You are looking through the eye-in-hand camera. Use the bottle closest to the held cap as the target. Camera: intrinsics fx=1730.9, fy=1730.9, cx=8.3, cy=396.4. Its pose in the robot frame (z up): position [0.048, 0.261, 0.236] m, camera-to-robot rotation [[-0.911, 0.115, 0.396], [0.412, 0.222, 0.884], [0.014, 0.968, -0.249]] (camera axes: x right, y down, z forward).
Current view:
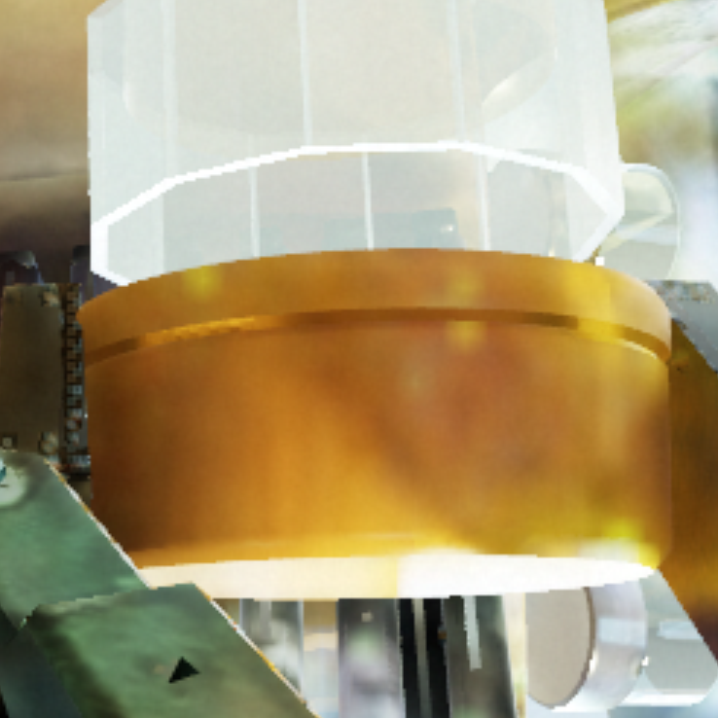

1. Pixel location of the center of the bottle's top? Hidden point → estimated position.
[346, 245]

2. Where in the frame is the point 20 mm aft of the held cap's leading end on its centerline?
[361, 539]

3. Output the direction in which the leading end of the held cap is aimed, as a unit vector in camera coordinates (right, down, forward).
[0.01, -0.98, 0.19]

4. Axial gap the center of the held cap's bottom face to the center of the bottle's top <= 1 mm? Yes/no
No

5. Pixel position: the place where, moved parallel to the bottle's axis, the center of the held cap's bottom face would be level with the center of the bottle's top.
[350, 256]

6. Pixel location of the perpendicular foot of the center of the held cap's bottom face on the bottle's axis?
[350, 313]

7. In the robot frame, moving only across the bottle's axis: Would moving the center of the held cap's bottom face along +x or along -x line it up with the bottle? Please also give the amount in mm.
0 mm

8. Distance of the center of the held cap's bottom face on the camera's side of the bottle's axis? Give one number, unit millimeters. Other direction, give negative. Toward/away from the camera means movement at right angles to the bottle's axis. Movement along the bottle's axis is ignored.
-3

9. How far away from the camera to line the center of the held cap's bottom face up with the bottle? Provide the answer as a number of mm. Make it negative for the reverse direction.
-3

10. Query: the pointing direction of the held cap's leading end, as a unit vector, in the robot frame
[-0.04, -0.05, -1.00]

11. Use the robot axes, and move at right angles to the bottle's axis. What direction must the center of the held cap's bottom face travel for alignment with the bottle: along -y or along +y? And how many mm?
-y, 3 mm

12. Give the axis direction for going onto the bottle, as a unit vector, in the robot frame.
[0.00, 0.00, -1.00]

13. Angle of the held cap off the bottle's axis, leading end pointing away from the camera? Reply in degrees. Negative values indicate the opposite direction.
-3

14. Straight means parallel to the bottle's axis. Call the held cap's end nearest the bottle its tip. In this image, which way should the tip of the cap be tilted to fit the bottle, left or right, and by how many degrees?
Left, 2 degrees

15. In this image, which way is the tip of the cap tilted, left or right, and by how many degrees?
Right, 2 degrees

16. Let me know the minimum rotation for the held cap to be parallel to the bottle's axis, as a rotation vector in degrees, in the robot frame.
[3, -3, 0]
